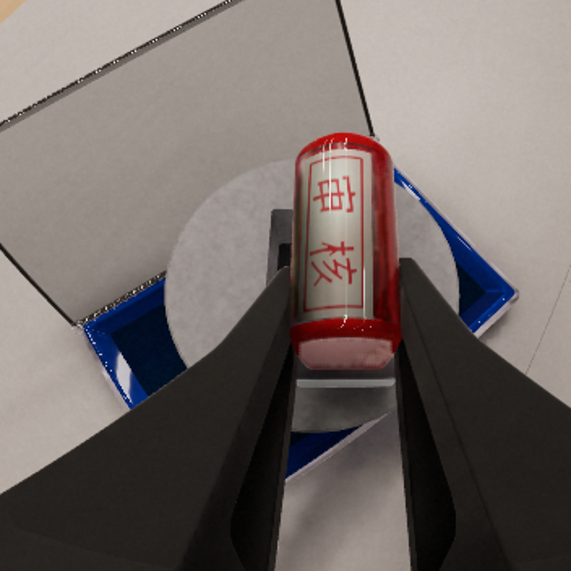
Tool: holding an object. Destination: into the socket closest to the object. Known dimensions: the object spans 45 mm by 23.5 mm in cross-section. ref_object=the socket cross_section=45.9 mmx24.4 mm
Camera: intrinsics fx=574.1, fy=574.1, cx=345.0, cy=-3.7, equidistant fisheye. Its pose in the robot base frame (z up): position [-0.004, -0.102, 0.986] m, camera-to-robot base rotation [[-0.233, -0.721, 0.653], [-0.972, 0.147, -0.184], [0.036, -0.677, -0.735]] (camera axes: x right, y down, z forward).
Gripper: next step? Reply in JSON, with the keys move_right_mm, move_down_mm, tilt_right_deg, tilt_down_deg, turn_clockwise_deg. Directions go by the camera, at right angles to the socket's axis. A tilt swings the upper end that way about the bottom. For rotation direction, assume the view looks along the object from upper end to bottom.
{"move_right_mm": -8.5, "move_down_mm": -5.9, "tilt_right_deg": 2, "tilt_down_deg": 2, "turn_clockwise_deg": 1}
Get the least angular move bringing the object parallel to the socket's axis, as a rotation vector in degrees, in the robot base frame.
[1, -3, 0]
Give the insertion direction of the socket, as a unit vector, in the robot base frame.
[0.00, 0.00, -1.00]
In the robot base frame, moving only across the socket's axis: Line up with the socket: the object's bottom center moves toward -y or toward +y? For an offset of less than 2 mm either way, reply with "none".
+y
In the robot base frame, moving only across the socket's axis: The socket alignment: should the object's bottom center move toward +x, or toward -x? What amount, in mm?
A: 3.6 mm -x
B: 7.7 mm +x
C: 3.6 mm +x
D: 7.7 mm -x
B
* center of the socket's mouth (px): (311, 287)
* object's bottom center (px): (344, 302)
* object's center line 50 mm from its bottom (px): (345, 233)
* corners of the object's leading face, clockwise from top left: (299, 222), (387, 221), (394, 386), (295, 387)
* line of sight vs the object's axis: 14°
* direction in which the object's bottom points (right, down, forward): [-0.01, 0.71, 0.71]
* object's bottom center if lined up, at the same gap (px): (310, 279)
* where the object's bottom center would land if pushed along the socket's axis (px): (343, 308)
